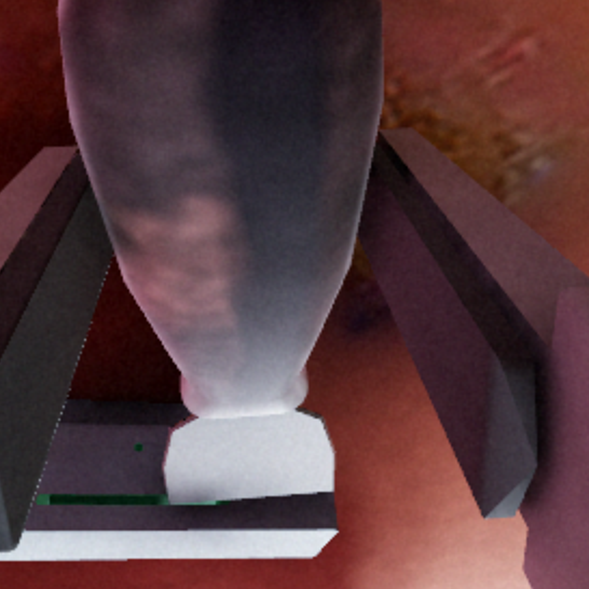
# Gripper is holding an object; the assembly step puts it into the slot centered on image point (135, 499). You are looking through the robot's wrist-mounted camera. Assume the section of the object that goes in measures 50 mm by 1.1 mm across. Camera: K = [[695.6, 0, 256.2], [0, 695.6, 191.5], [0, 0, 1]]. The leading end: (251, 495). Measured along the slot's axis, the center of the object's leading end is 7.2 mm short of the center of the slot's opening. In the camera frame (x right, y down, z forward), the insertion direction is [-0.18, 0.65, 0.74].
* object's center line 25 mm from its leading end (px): (250, 474)
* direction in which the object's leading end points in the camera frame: [0.01, 0.59, 0.81]
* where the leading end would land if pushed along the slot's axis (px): (247, 503)
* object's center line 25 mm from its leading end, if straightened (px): (267, 466)
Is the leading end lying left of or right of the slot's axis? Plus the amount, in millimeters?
32 mm right
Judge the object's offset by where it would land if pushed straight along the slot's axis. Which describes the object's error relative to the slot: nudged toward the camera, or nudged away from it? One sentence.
It's nudged away from the camera.
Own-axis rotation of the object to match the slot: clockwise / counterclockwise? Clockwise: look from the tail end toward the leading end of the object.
clockwise
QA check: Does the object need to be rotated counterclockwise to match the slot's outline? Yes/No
No
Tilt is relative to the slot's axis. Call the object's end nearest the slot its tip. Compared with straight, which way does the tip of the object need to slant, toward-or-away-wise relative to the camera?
Toward the camera
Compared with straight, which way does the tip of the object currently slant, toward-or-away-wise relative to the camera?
Away from the camera
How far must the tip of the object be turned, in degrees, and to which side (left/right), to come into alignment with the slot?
9 degrees, left
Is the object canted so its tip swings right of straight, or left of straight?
Right
